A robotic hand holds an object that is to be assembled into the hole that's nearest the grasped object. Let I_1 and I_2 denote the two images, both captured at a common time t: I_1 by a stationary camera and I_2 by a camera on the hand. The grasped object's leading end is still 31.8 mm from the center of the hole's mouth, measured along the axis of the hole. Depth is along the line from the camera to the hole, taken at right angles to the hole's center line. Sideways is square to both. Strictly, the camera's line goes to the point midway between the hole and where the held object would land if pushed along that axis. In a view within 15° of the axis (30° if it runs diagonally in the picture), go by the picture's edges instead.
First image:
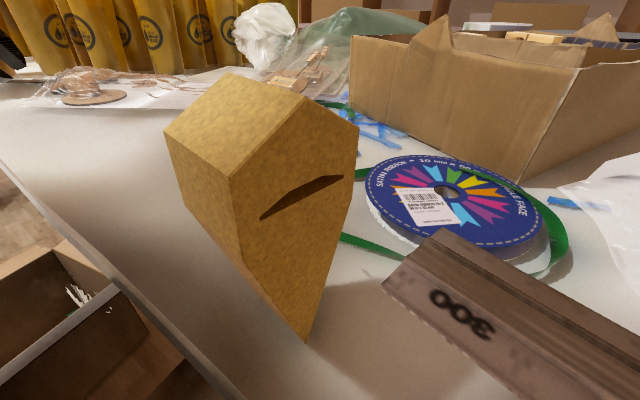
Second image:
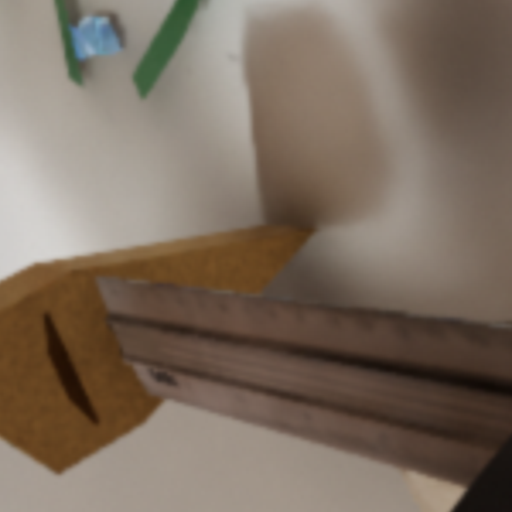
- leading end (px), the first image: (415, 250)
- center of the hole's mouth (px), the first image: (306, 190)
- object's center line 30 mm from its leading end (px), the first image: (542, 332)
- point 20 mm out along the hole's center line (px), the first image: (360, 221)
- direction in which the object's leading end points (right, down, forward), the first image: [-0.70, -0.47, 0.55]
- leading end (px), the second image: (119, 337)
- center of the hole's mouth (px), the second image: (66, 372)
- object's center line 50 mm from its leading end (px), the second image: (214, 357)
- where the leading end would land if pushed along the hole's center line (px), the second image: (77, 325)
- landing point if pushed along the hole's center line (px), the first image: (328, 200)

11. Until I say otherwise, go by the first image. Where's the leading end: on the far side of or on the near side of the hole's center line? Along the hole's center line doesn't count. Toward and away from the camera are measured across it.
far side

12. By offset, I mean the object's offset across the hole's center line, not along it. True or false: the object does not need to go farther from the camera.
True

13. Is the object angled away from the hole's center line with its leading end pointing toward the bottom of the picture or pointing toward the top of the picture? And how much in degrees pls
up, 3°

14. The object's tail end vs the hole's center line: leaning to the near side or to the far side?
far side

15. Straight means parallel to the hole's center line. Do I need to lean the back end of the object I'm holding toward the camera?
Yes.
